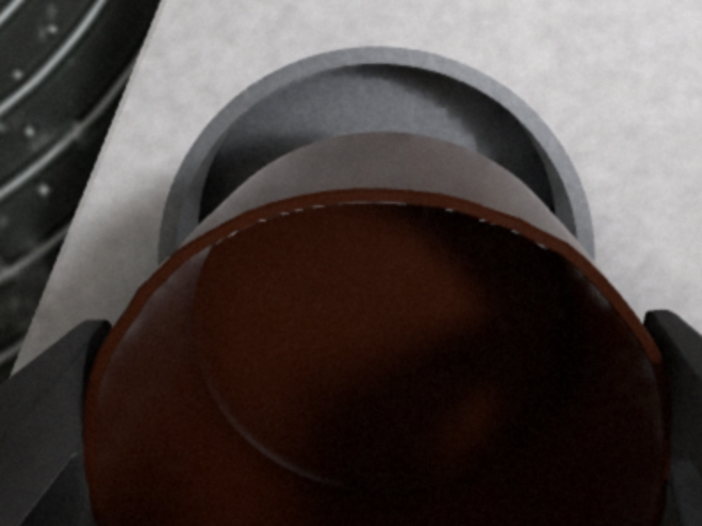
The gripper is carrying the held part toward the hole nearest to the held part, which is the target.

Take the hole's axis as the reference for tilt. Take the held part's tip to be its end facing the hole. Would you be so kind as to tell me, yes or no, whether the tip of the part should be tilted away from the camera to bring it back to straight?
Yes

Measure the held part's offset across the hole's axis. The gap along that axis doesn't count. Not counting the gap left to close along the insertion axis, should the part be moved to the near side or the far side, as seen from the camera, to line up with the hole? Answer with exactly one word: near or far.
near

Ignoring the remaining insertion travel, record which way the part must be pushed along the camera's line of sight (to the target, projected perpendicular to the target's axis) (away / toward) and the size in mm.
Toward, 4 mm

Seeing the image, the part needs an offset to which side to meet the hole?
The left

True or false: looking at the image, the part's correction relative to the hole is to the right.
False

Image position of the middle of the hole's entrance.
(377, 264)

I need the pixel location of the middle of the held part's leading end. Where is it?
(384, 316)

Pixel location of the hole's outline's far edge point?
(378, 455)

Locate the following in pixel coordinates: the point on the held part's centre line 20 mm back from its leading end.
(381, 400)

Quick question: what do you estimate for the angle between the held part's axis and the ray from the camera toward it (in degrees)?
29

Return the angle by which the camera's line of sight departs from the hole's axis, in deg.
17

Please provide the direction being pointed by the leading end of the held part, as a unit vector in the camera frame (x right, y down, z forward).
[0.00, -0.27, 0.96]

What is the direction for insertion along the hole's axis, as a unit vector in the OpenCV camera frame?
[-0.03, -0.12, 0.99]

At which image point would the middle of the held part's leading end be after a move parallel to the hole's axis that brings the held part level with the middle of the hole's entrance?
(384, 291)

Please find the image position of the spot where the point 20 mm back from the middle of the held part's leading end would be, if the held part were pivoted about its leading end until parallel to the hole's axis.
(385, 376)

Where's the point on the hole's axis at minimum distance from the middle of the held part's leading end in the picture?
(377, 287)
